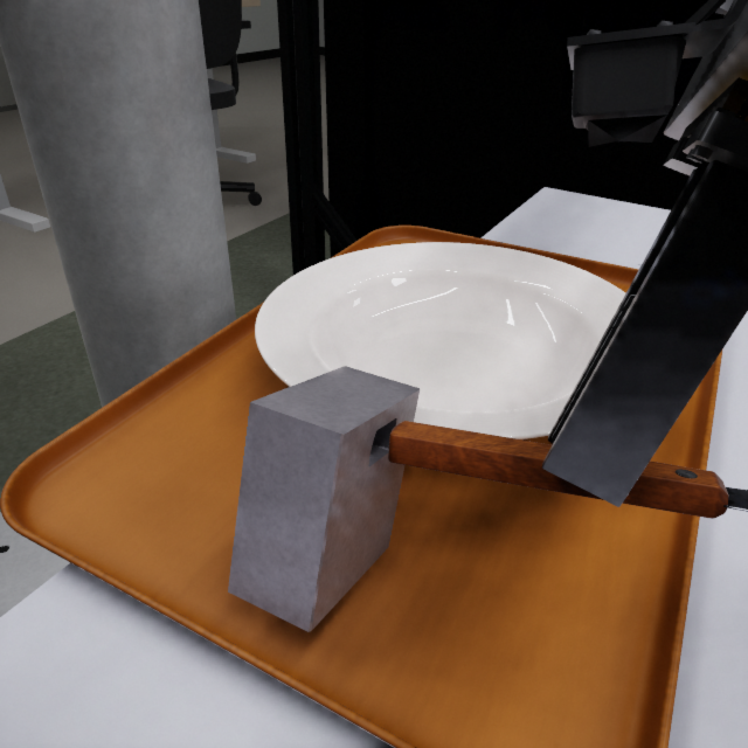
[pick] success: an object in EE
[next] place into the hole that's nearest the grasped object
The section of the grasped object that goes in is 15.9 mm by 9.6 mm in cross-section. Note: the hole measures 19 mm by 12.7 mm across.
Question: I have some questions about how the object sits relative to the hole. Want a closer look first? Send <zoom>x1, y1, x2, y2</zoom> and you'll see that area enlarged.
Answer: <zoom>280, 280, 560, 560</zoom>
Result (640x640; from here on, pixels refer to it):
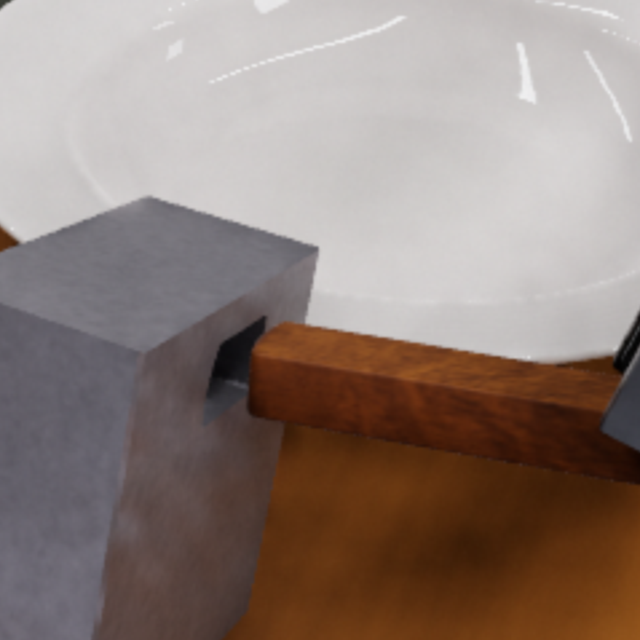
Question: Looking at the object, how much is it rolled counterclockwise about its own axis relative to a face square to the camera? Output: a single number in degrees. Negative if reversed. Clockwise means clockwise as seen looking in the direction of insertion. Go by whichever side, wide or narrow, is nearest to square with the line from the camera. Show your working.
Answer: Across its leading end, its midline runs from [254, 396] to [258, 335]
Square to the camera, that would run from [251, 399] to [262, 333]
So it's rolled about 23° counterclockwise
So: 23
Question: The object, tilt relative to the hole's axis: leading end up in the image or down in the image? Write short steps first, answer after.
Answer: Leading end at [256, 366]
30 mm back along its center line: [464, 402]
If it were straight, that would be at [454, 433]
The difference has a component of 33.1 px up in the image
At about 7.31 px/mm, that's 33.1 / 7.31 = 4.5 mm
Its back end leans asin(4.5 / 30) = 9° that way, so its leading end points down in the image
So: Down
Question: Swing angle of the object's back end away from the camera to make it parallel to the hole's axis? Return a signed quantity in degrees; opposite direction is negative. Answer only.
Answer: -4
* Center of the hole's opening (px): [234, 370]
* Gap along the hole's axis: 3.3 mm
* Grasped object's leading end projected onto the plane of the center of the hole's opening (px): [235, 359]
